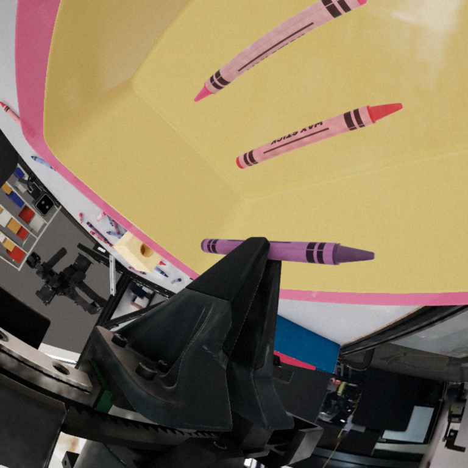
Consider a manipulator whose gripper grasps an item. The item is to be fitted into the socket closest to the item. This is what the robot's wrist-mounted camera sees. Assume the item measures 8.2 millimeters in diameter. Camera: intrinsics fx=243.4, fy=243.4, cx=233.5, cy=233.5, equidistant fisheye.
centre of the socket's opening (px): x=147, y=249
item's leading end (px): x=205, y=245
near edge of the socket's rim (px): x=140, y=249
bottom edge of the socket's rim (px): x=147, y=257
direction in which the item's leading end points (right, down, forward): [-0.68, -0.01, 0.73]
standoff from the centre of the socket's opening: 84.4 mm
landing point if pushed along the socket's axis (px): x=149, y=248
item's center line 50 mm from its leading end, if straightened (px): x=274, y=240
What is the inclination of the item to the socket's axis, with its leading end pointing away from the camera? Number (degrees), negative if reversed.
0
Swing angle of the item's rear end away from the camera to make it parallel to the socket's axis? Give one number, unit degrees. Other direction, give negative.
0
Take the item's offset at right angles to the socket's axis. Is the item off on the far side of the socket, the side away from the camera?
Yes
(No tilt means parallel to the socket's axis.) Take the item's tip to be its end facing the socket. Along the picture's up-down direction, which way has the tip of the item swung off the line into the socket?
Upward
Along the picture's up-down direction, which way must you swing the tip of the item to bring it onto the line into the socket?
Downward
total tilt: 5 deg
